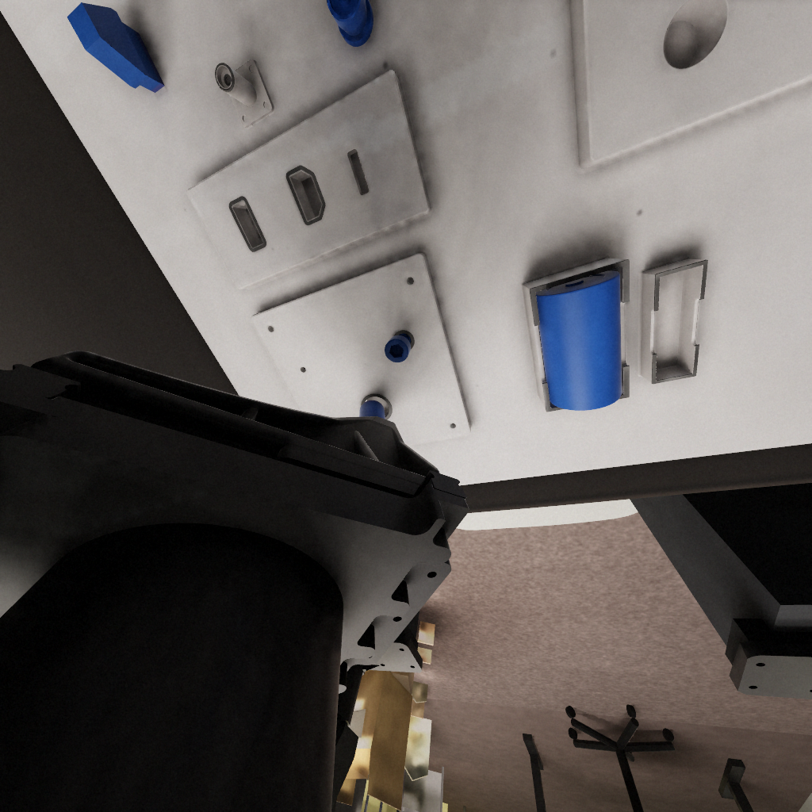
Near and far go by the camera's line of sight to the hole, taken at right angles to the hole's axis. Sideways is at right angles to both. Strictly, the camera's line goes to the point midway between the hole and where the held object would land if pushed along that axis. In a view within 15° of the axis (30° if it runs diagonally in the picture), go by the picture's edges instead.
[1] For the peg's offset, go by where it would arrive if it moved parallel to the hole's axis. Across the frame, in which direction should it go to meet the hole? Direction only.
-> right

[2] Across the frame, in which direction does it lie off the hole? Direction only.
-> left

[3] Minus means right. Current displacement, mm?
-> 2 mm

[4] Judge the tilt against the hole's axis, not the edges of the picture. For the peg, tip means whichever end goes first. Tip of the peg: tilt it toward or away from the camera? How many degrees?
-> Toward, 10°

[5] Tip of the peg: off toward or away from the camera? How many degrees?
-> Away, 10°

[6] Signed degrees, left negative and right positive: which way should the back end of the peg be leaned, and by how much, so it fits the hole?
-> -14°

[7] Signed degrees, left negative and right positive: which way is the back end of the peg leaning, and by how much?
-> +14°

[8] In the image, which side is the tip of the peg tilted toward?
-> Left
